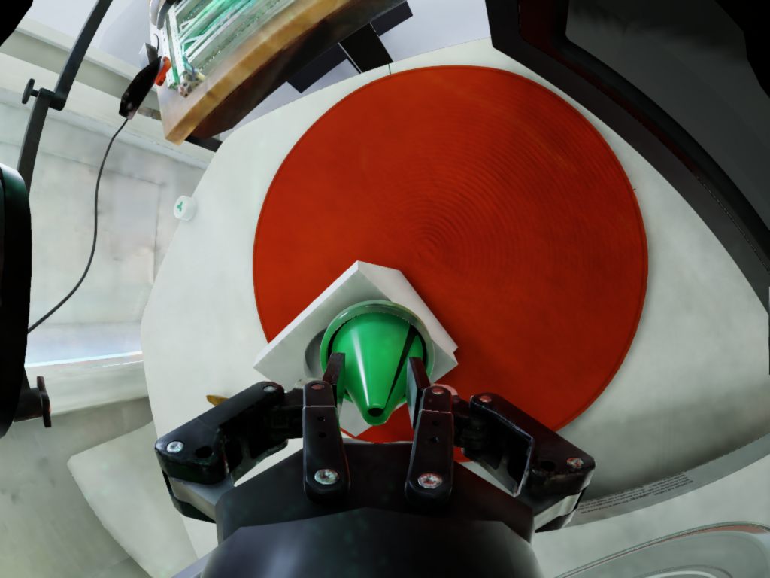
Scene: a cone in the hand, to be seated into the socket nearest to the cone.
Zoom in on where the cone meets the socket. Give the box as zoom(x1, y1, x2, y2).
zoom(220, 190, 530, 500)
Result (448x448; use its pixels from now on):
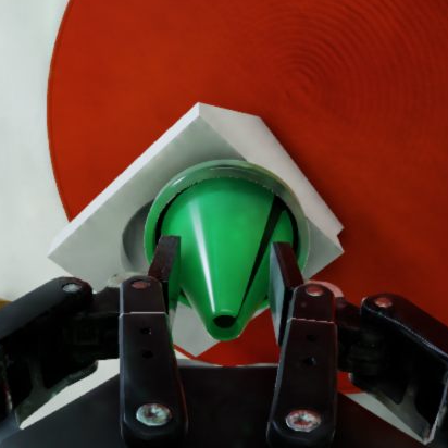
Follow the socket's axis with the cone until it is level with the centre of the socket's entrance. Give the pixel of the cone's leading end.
(225,225)
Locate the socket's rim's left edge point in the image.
(120,260)
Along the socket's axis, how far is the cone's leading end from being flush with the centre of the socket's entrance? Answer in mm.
8.7 mm
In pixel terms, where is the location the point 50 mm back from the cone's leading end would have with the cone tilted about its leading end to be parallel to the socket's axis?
(238,318)
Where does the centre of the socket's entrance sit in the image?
(196,254)
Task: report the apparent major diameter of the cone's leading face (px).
160 px
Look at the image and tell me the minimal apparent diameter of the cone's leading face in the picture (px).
145 px
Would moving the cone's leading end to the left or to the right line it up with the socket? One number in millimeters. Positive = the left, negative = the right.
14.4
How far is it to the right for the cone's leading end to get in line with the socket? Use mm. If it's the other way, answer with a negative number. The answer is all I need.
-14.4
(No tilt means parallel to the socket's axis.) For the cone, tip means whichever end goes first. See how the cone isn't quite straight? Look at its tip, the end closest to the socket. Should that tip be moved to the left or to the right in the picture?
Left
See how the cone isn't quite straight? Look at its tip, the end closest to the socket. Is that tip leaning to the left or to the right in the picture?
Right
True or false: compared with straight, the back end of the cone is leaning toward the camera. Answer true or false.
true
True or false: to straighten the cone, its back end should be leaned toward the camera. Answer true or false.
false
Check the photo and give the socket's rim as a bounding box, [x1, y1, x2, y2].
[119, 188, 271, 309]
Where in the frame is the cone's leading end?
(226,236)
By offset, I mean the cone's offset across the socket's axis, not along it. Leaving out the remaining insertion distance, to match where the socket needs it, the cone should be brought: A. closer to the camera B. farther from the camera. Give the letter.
B
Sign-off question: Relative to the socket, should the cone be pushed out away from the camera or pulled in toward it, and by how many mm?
Out away from the camera, 15.2 mm
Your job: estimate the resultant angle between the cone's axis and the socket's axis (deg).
13.0°
